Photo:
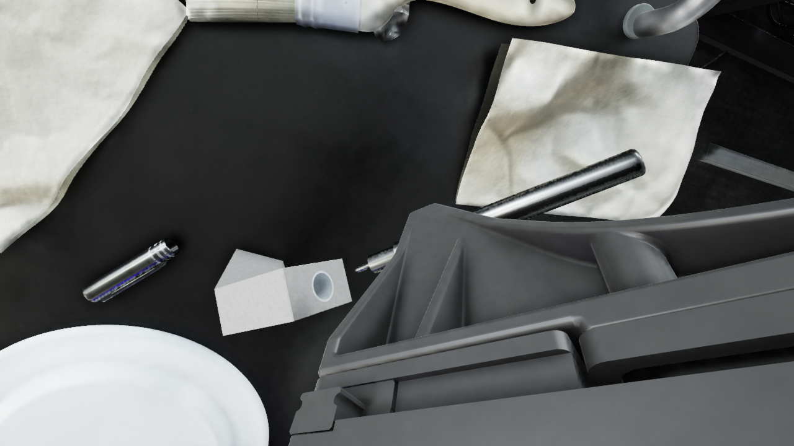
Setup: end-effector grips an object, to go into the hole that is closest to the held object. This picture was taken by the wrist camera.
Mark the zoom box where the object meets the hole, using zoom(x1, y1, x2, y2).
zoom(250, 190, 410, 350)
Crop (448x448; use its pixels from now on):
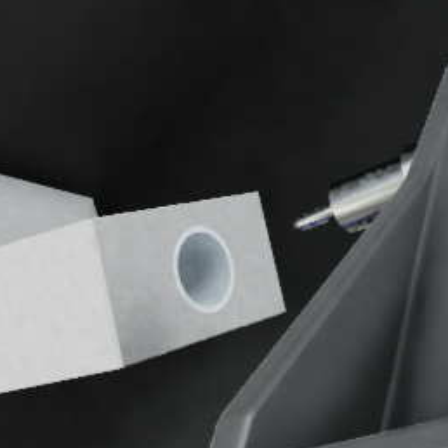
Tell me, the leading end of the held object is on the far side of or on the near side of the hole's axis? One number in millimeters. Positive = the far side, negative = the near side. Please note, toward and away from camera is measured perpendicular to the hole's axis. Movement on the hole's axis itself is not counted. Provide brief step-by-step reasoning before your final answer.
Leading end at (294, 225), hole at (204, 269)
Gap along the axis ≈ 26.5 mm
Pushed straight in, it lands at (165, 260)
Its miss has a component of 35.9 px to the near side
Scale that way ≈ 4.31 px/mm
Offset = 35.9 / 4.31 = 8.3 mm
Final answer: -8.3
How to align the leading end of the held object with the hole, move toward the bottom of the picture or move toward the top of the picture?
down
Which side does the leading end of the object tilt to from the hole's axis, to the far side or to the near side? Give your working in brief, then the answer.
If it were straight, the object would be seen about 53° from end-on
It's seen about 57° from end-on
Its rear end leans 57 - 53 = 4° to the far side, so its leading end points to the near side
Final answer: near side
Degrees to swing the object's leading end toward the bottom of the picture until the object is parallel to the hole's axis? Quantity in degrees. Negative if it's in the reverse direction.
-5
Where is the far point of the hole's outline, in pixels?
(229, 262)
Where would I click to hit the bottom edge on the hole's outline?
(213, 306)
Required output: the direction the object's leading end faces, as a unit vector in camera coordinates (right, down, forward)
[-0.84, 0.36, 0.41]
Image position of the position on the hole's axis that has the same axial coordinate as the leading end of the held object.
(330, 236)
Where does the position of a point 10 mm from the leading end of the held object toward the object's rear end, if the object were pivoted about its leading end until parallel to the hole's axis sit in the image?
(348, 210)
